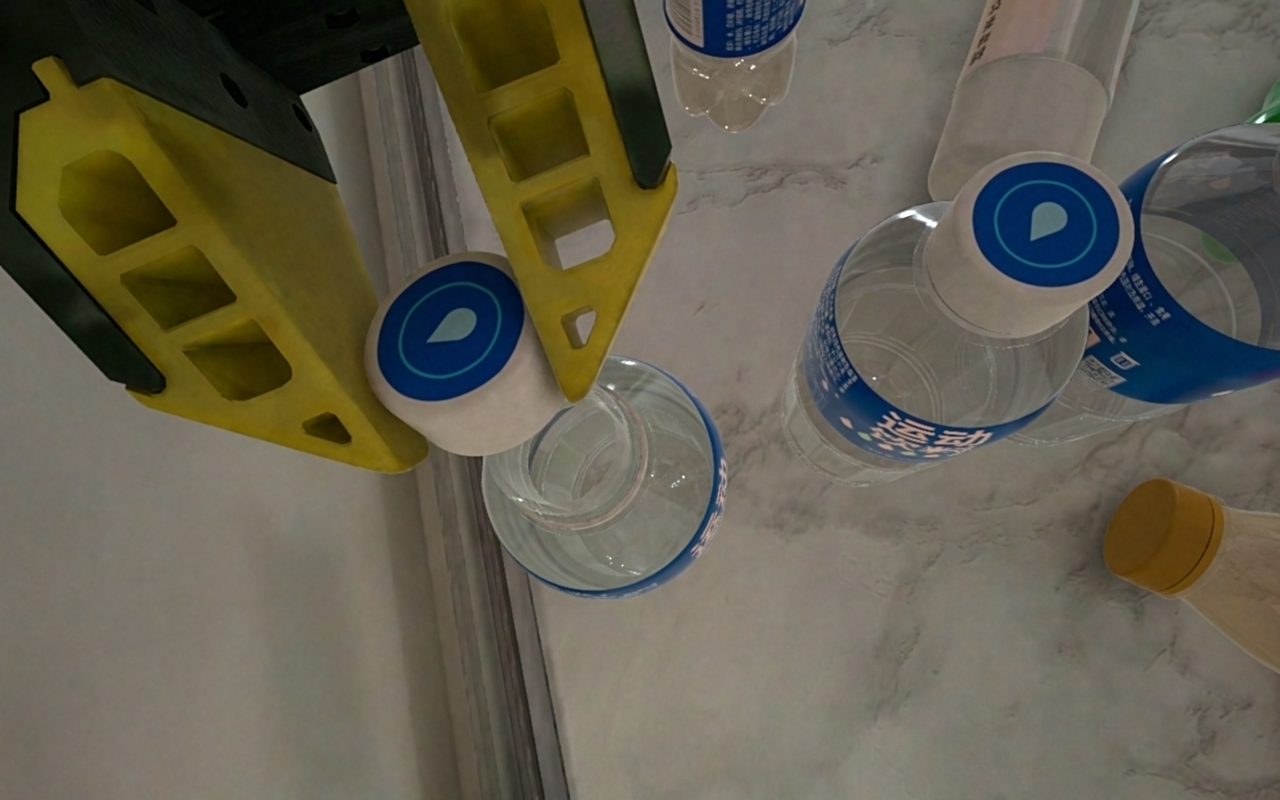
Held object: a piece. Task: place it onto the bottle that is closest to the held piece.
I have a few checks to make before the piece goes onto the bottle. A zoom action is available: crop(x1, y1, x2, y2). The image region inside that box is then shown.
crop(320, 140, 780, 600)
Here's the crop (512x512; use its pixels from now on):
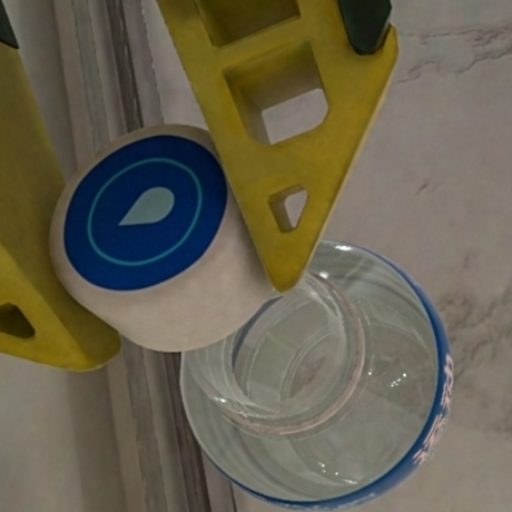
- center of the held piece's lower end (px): (190, 258)
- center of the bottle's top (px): (260, 335)
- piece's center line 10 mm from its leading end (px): (161, 228)
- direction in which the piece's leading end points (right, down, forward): [0.22, 0.40, 0.89]
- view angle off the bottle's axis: 17°
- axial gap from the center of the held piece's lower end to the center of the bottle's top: 9.3 mm
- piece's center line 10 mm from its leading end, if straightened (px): (166, 240)
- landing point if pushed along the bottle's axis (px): (209, 273)
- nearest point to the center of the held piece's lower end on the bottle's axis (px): (245, 325)
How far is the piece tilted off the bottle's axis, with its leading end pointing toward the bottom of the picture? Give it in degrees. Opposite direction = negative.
11
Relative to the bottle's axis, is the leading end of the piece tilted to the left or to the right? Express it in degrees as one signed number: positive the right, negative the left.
6
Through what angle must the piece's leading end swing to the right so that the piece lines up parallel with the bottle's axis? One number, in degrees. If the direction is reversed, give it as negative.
-6
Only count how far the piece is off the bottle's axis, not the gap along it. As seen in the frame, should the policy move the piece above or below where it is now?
Below
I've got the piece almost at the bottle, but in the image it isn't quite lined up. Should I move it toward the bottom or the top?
bottom
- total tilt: 12°
